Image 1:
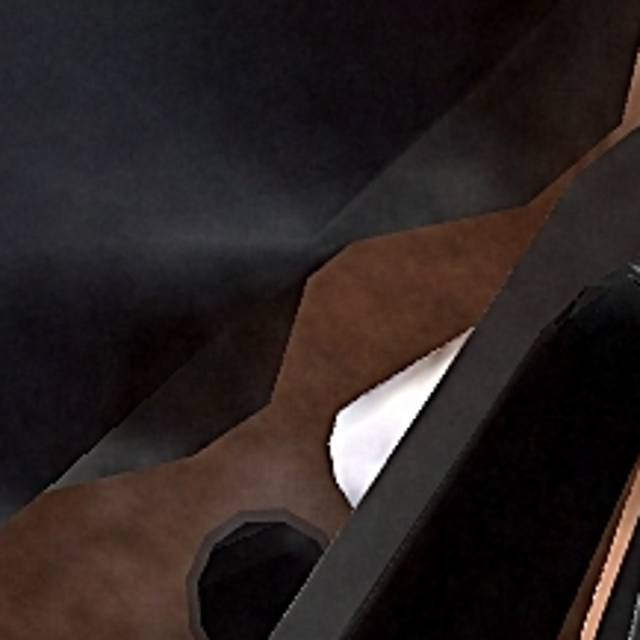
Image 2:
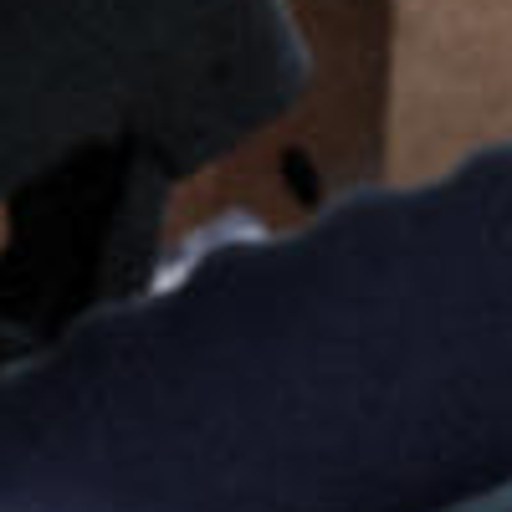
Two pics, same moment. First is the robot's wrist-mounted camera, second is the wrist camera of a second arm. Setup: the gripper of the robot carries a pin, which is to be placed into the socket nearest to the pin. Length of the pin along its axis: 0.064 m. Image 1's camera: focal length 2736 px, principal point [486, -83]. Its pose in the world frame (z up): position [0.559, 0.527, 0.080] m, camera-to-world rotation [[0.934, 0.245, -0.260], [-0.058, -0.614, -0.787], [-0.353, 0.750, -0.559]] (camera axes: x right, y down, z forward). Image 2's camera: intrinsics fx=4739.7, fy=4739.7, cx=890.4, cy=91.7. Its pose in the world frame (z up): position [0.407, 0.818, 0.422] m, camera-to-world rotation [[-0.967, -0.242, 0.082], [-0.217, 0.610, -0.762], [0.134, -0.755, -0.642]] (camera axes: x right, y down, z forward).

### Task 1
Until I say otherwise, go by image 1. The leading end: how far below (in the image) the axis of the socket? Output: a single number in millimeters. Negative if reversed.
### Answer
-3.9
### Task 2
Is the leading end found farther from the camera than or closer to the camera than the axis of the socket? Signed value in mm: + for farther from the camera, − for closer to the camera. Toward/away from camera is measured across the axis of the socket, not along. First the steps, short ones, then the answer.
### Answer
Image 1: leading end at [377, 472], socket at [271, 600]
Image 2: leading end at [258, 231], socket at [300, 177]
Let g be the gap along the axis, d the offset away from image 1's camera, and s the offset downward in image 1
s ≈ -3.9 mm
In image 1 it looks 7.0 mm out along the axis: 0.45 g + 0.89 d + 0.03 s = 7.0
In image 2 it looks 7.3 mm out along the axis: 0.88 g + 0.47 d = 7.3
Solving: g = 5.5 mm, d = 5.2 mm
Final answer: 5.2
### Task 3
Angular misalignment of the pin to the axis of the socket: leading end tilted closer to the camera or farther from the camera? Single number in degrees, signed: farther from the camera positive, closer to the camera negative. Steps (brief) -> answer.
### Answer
If it were straight, the pin would be seen about 30° from end-on
It's seen about 45° from end-on
Its tail end leans 45 - 30 = 15° farther from the camera, so its leading end points closer to the camera
Final answer: -15
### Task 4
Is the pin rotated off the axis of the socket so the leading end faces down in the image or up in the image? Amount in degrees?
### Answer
down, 5°
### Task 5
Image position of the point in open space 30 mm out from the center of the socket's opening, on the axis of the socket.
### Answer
[579, 485]
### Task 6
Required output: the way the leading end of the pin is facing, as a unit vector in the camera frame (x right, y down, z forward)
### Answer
[-0.64, 0.48, 0.61]
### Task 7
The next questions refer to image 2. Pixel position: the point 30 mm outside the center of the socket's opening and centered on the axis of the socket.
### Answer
[96, 270]
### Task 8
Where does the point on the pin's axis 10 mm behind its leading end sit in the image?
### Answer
[188, 271]
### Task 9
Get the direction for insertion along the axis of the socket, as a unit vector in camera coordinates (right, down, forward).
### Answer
[0.74, -0.36, 0.57]
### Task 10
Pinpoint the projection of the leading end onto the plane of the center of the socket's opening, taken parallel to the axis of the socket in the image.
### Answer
[295, 214]
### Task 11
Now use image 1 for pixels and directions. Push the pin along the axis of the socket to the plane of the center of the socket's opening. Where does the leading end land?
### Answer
[328, 494]
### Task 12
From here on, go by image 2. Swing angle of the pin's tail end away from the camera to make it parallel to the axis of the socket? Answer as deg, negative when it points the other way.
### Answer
-14
